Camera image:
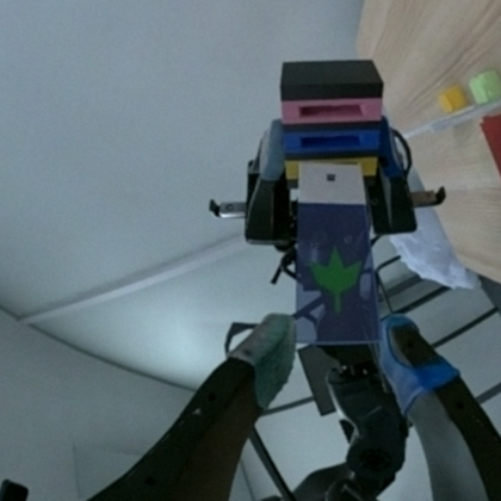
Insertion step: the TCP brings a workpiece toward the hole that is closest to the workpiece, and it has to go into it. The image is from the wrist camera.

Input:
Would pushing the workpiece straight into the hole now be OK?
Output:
Not yet. Swing the workpiece's rear end 2 degrees to the right and 5 degrees toward the viewer, pivoting on its leading end. Roll it 4 degrees anticlockwise, as seen from its rear end. Shift the workpiece 2.1 mm to the right and 2.6 mm toward the viewer. Then push it straight in.
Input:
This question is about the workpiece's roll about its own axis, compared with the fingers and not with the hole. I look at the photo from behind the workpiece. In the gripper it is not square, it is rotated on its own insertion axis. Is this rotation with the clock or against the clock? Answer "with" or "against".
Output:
with
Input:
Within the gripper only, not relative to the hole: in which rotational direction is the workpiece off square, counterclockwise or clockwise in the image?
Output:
Clockwise
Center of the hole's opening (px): [332, 141]
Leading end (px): [330, 166]
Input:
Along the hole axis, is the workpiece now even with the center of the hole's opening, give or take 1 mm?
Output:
No
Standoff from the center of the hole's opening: 14.5 mm
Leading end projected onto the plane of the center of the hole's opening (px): [328, 146]
